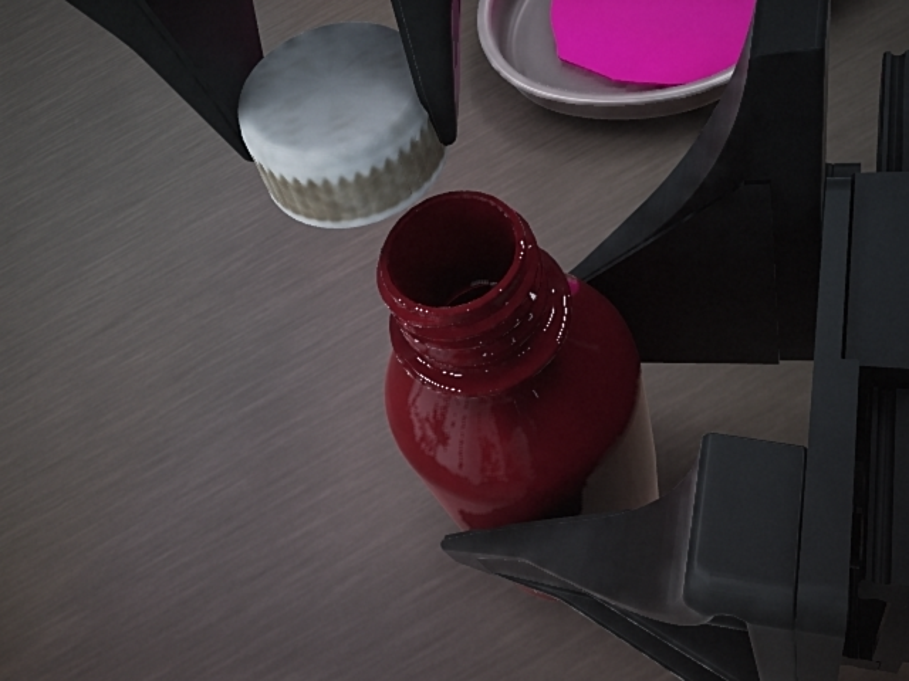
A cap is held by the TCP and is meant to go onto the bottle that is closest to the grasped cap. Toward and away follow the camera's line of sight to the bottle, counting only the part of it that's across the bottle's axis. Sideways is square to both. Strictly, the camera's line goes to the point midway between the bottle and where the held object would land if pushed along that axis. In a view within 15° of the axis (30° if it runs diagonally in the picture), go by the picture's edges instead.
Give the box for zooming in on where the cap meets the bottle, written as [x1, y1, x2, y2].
[120, 0, 620, 500]
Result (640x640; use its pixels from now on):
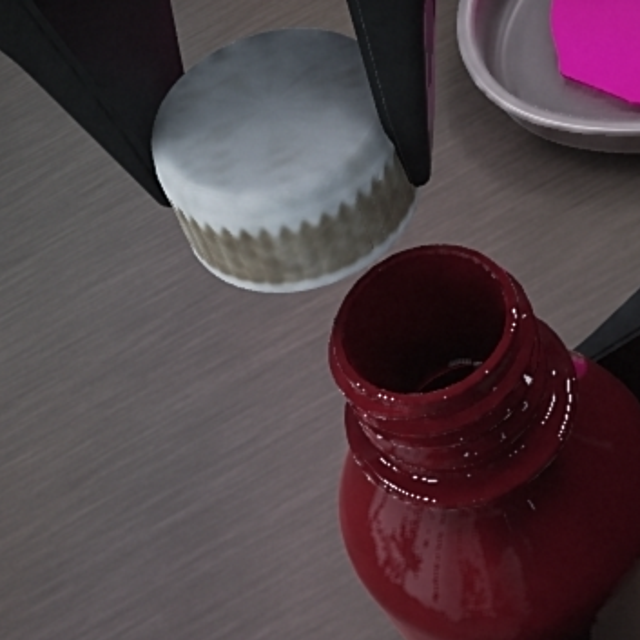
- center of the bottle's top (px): (423, 319)
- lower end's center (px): (303, 199)
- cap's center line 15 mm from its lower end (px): (269, 107)
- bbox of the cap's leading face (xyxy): [187, 113, 421, 294]
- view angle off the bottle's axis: 37 degrees
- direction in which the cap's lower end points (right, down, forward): [0.17, 0.53, 0.83]
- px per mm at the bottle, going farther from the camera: 6.3
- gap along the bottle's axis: 11 mm
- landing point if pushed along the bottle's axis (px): (332, 254)
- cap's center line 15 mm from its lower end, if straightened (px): (259, 115)

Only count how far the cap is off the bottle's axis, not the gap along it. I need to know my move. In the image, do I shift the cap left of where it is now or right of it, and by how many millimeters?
Right of it, 7 mm

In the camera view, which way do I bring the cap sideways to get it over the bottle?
To the right

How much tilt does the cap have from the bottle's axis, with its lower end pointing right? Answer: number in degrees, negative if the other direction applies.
-5

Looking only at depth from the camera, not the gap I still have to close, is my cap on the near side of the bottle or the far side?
It's on the far side.

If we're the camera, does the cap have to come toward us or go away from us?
toward us
